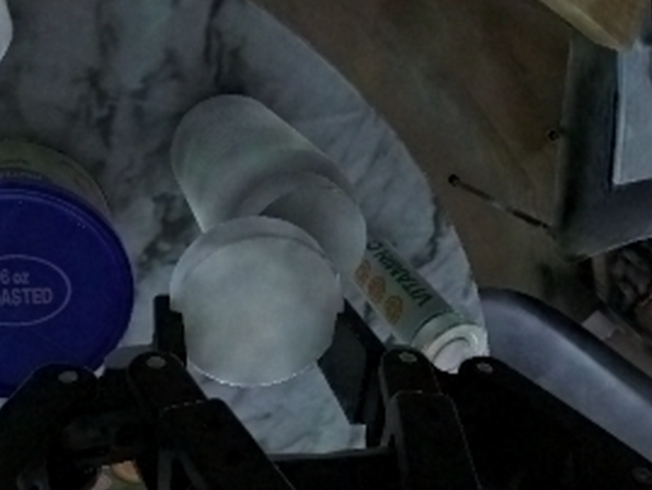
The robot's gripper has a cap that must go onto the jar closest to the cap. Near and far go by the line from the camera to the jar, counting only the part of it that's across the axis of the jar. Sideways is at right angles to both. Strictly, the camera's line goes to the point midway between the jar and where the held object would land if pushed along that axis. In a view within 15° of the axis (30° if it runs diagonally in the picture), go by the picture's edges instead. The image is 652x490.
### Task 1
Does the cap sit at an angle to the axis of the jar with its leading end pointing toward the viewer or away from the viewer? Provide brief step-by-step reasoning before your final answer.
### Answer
If it were straight, the cap would be seen about 37° from end-on
It's seen about 28° from end-on
Its rear end leans 37 - 28 = 9° toward the viewer, so its leading end points away from the viewer
Answer: Away

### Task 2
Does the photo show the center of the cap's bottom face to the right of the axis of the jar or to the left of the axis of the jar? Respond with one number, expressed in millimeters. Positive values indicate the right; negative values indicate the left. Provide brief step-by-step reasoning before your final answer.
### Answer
Leading end at [252, 293], jar at [306, 250]
Gap along the axis ≈ 7.5 mm
Pushed straight on, it lands at [244, 279]
Its miss has a component of 67.8 px to the left
Scale that way ≈ 3.35 px/mm
Offset = 67.8 / 3.35 = 20.2 mm
Answer: -20.2

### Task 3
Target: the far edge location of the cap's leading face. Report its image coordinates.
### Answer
[289, 350]

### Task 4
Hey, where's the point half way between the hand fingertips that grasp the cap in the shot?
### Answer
[247, 322]

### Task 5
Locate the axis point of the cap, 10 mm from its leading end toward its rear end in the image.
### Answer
[258, 309]

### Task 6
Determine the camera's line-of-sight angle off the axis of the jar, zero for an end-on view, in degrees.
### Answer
36°

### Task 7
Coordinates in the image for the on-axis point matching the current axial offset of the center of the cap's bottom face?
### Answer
[315, 262]

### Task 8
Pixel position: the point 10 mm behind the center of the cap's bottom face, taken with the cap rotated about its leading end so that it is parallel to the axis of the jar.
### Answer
[262, 312]
